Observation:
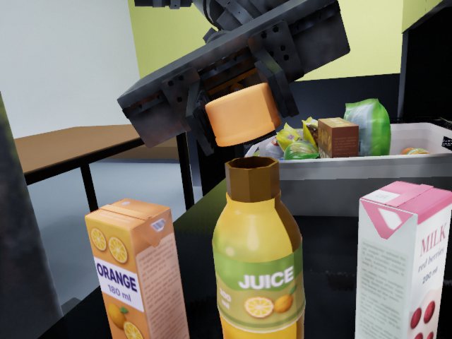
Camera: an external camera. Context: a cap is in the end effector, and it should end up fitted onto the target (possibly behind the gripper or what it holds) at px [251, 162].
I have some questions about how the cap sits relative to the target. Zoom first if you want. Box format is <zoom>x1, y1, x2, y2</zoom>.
<zoom>160, 50, 300, 190</zoom>
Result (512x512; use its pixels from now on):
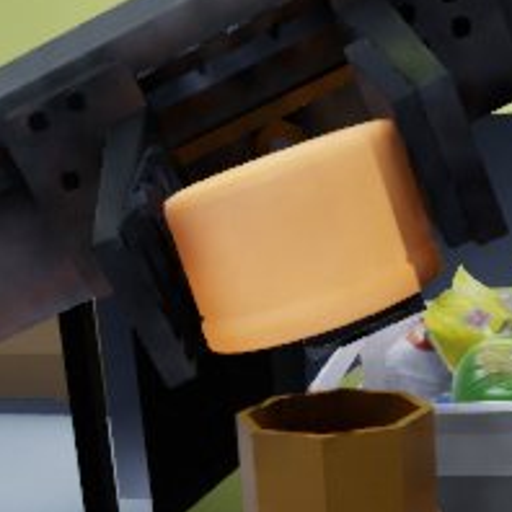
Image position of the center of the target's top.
(332, 410)
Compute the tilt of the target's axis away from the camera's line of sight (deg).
75°
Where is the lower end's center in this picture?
(324, 304)
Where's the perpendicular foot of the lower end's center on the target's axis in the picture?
(324, 304)
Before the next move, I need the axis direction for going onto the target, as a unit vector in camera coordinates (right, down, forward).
[0.09, 0.96, 0.27]
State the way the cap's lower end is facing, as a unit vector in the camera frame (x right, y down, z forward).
[0.34, 0.90, 0.27]
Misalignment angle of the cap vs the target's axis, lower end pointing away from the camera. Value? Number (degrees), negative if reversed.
+2
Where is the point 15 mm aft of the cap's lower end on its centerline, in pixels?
(286, 190)
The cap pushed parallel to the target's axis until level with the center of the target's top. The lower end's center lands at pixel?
(332, 410)
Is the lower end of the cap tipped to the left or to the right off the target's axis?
right
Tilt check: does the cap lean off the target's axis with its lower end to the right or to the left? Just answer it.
right
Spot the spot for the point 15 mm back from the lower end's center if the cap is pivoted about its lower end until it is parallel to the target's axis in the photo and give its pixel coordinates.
(316, 183)
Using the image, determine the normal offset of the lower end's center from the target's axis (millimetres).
0.2 mm
